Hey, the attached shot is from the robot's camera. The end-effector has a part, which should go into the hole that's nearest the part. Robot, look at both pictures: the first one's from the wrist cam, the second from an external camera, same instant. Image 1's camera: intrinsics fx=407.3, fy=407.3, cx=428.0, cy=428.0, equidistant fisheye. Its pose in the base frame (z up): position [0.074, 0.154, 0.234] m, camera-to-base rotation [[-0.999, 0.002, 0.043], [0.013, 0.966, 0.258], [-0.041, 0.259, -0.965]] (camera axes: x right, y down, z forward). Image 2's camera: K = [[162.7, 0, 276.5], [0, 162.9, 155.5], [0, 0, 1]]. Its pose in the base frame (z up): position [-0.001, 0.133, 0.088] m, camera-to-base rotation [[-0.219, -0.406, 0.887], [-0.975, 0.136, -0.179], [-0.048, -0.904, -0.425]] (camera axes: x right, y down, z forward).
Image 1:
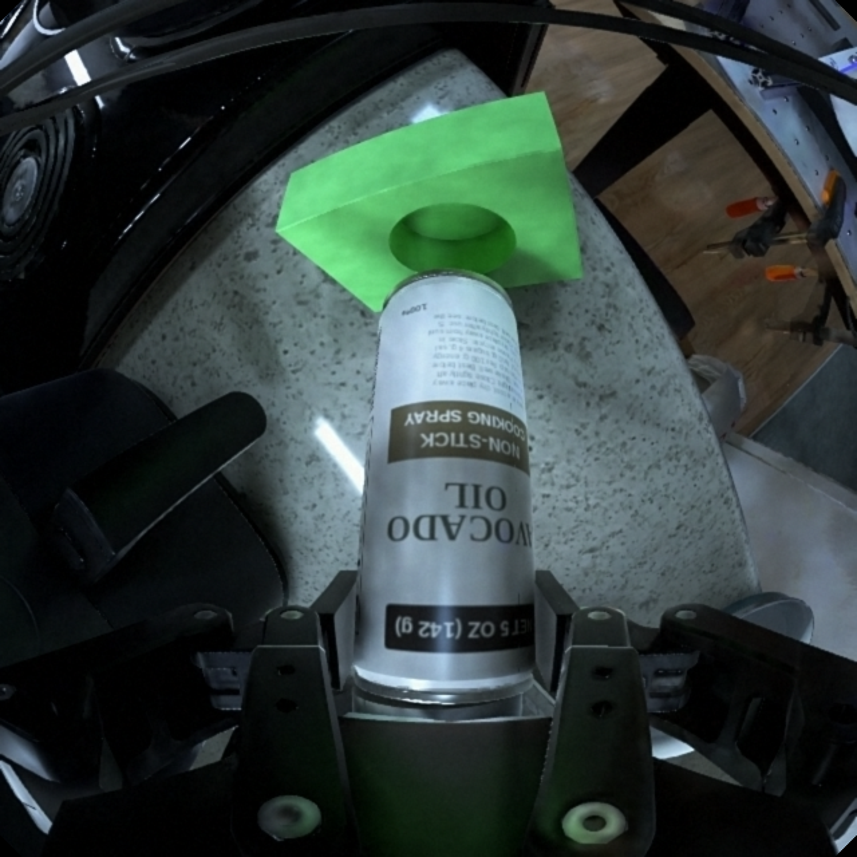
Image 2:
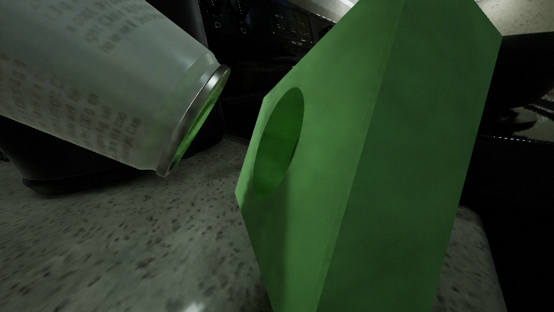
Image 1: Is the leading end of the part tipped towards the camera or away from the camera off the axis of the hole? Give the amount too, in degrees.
13 degrees away
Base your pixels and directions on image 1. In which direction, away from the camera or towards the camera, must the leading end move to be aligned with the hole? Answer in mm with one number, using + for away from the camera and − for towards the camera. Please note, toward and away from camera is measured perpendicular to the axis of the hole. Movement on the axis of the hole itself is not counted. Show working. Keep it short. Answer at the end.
Image 1: leading end at [447, 314], hole at [452, 245]
Image 2: leading end at [200, 122], hole at [272, 143]
Let g be the gap along the axis, d the offset away from image 1's camera, and s the offset to the right in image 1
s ≈ -2.3 mm
In image 1 it looks 27.3 mm out along the axis: 0.8 g + 0.6 d = 27.3
In image 2 it looks 1.9 mm across the axis (down is positive): 0.97 d + 0.24 s = 1.9
Solving: g = 32.2 mm, d = 2.5 mm
=> -2.5
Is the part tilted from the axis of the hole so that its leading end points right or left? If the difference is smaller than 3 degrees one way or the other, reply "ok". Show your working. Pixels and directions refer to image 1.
Leading end at [447, 314]
50 mm back along its center line: [447, 432]
If it were straight, that would be at [447, 442]
The difference has a component of 0.2 px right
At about 2.93 px/mm, that's 0.2 / 2.93 = 0.1 mm
Its rear end leans asin(0.1 / 50) = 0° that way
=> ok
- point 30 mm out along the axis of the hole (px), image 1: [453, 306]
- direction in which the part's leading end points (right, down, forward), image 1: [0.02, -0.91, 0.41]
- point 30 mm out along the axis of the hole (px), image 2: [206, 120]
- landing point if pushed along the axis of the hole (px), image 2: [269, 146]
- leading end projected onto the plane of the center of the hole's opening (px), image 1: [447, 248]
